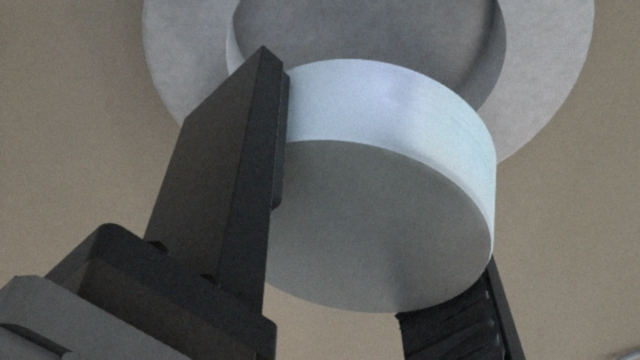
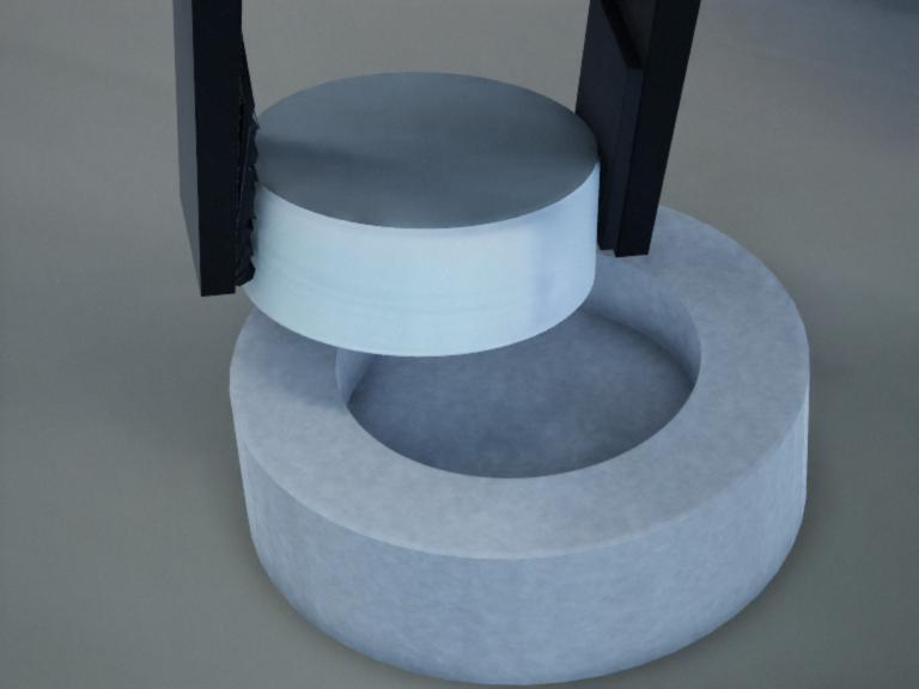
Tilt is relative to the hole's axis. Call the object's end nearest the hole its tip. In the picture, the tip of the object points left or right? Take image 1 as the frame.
right

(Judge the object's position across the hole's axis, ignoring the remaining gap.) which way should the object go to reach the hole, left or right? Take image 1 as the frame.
right

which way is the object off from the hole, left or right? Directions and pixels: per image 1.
left

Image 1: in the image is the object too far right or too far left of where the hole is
too far left

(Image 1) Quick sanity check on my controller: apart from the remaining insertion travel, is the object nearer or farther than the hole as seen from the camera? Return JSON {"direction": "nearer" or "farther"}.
{"direction": "farther"}
